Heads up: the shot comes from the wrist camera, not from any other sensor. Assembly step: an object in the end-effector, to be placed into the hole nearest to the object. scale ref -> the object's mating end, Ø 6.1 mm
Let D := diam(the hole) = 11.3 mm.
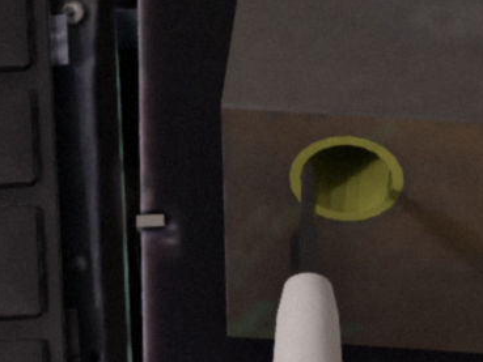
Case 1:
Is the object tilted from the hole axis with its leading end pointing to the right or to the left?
left
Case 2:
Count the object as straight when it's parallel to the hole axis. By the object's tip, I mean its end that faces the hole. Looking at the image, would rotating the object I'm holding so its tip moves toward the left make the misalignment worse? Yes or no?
Yes
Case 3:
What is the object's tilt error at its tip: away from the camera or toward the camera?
The tip is off by 3° toward the camera.
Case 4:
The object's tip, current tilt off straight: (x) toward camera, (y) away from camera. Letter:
x
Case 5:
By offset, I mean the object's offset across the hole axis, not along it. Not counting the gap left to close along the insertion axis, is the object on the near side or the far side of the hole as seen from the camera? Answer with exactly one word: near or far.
near
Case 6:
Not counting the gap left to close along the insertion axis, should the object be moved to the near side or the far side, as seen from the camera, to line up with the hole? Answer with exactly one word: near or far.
far
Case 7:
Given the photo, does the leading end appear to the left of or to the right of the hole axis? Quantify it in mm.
left, 5 mm
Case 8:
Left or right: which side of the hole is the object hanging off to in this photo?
left
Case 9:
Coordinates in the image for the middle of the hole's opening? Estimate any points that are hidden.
x=346, y=179
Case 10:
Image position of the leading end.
x=308, y=161
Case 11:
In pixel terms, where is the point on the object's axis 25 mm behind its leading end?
x=307, y=329
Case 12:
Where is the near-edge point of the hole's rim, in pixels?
x=349, y=144
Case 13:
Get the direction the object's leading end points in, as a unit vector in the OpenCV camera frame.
[0.02, -0.81, 0.58]
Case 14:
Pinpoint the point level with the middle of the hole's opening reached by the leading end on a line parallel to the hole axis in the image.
x=310, y=137
